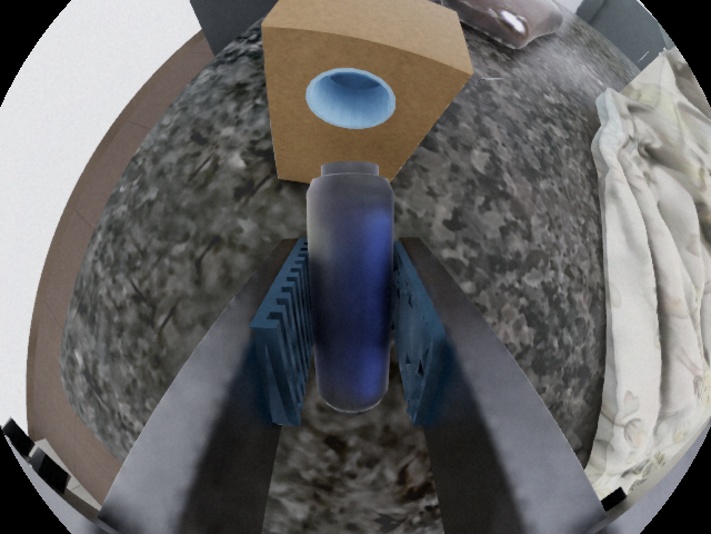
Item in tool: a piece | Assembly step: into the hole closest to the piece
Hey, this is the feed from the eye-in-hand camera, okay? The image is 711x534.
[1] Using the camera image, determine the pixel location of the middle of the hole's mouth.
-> x=350, y=101

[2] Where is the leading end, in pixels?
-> x=349, y=166

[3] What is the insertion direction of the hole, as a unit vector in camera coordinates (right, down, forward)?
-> [0.12, -0.98, 0.16]

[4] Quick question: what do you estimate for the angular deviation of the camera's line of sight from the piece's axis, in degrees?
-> 81°

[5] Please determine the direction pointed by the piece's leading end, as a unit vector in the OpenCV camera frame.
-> [-0.01, -0.98, -0.21]

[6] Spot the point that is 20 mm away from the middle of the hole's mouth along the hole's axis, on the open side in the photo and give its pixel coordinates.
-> x=340, y=158

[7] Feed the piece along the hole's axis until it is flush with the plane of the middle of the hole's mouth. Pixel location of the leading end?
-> x=359, y=103

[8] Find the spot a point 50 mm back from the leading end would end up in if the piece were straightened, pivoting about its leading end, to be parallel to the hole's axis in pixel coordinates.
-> x=322, y=380

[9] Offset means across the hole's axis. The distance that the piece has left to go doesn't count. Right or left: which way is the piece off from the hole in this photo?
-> It's off to the right.

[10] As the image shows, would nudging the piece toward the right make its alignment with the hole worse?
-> Yes

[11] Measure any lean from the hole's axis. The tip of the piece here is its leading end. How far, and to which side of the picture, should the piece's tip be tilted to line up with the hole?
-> 9° to the right

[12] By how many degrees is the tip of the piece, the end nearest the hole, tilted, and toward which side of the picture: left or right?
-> 9° to the left

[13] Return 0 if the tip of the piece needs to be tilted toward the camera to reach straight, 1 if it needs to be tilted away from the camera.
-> 1

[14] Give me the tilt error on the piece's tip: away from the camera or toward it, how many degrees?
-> Toward the camera, 21°
